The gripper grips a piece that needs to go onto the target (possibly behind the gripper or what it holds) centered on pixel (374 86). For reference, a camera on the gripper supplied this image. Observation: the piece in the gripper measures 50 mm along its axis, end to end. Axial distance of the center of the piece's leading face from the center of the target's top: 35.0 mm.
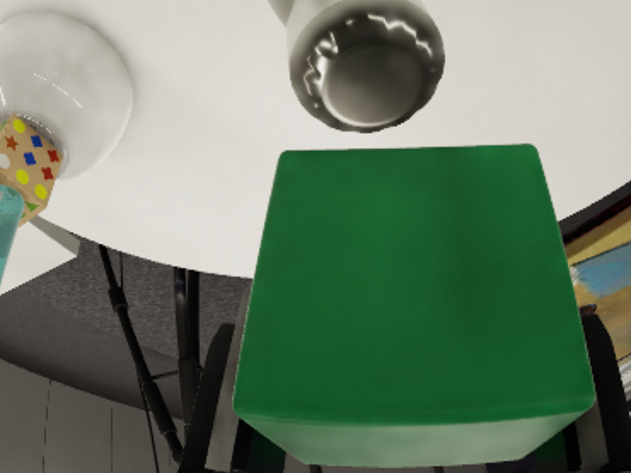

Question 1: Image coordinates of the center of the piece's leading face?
(409, 221)

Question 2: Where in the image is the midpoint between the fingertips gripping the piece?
(411, 294)

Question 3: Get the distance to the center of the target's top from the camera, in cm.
12.5 cm

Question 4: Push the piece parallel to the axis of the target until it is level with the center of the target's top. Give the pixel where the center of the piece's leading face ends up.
(376, 120)

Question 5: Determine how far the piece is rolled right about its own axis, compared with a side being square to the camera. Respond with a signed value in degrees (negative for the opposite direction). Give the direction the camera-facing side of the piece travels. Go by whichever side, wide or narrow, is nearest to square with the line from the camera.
1

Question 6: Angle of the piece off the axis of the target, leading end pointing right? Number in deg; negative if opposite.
13

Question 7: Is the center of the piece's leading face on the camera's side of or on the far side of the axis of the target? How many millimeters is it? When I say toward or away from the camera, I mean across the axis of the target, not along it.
far side, 11.3 mm
